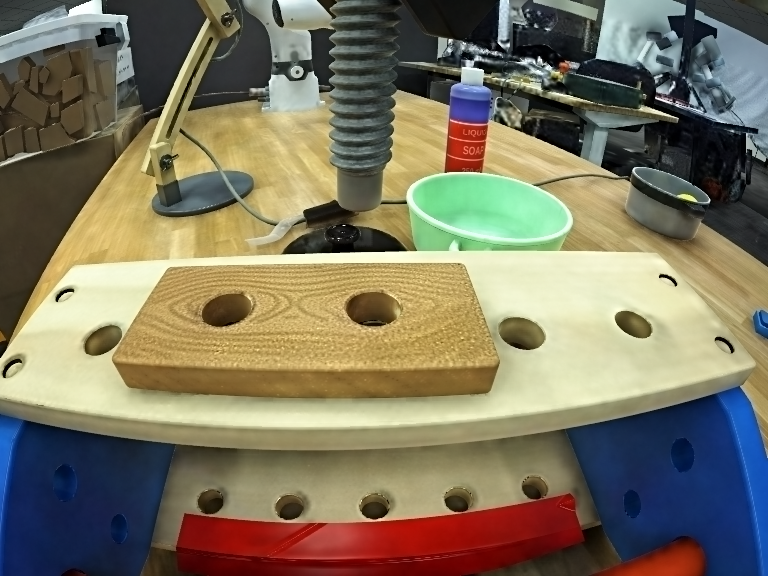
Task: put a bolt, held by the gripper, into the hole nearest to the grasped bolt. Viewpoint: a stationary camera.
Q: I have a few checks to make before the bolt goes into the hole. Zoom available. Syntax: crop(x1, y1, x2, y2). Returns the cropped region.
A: crop(110, 0, 580, 470)
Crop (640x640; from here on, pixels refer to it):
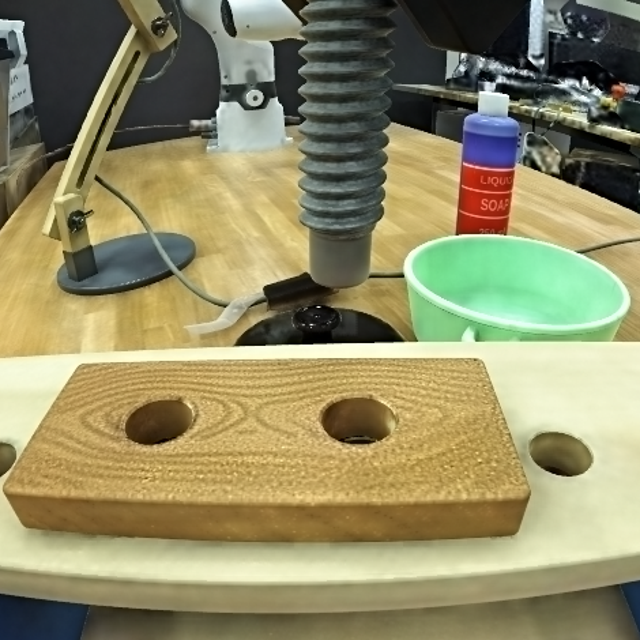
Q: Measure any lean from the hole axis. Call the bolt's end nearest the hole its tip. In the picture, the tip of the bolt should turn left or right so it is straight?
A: right
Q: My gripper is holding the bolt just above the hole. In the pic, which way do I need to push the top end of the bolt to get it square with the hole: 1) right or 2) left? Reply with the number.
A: 2
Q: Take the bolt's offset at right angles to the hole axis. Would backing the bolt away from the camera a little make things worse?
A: No
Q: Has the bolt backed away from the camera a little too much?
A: No
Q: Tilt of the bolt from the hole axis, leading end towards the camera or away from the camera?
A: Away
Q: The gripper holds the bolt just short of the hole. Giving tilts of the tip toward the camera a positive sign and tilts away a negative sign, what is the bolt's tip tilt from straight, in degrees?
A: -5°
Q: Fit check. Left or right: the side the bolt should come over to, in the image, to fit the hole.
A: Right
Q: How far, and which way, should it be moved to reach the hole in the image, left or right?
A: 2.9 mm right
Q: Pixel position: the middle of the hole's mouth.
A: (358, 417)
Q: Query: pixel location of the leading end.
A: (339, 275)
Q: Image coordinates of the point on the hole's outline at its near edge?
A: (359, 442)
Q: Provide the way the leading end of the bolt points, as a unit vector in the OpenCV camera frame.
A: [-0.05, 0.76, 0.65]
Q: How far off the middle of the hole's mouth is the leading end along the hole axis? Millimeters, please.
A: 28.6 mm
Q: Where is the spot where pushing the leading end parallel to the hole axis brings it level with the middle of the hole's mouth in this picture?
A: (342, 432)
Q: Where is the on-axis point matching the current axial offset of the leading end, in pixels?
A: (359, 264)
